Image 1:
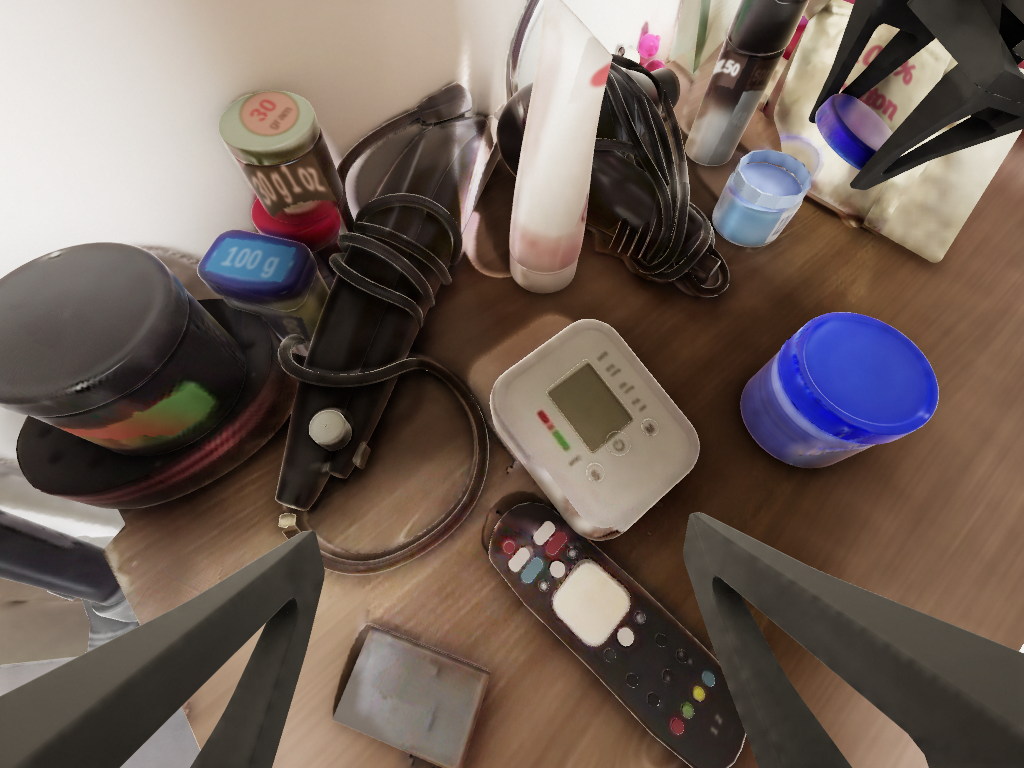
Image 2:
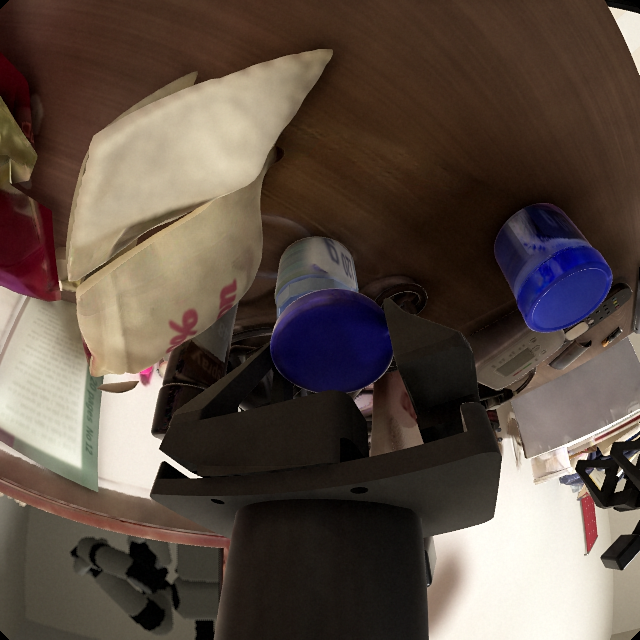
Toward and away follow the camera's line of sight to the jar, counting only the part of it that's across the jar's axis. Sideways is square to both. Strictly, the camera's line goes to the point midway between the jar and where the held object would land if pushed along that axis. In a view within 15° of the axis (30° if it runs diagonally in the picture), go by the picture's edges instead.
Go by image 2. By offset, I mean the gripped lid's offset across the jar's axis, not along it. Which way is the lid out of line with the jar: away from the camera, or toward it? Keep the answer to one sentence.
It is out of line toward the camera.

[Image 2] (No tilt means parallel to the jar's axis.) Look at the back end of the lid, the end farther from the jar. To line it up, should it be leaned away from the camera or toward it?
Away

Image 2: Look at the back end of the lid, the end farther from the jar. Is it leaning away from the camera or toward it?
Toward it

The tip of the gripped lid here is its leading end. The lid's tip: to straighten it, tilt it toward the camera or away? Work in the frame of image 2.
Toward, by 19°.

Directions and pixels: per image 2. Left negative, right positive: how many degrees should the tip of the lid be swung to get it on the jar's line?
-3°

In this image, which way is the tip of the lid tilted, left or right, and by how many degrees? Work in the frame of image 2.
Right, 3 degrees

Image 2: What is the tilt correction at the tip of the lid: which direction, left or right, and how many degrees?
Left, 3°

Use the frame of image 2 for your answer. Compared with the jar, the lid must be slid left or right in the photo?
Left

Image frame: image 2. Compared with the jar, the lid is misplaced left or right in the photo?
Right
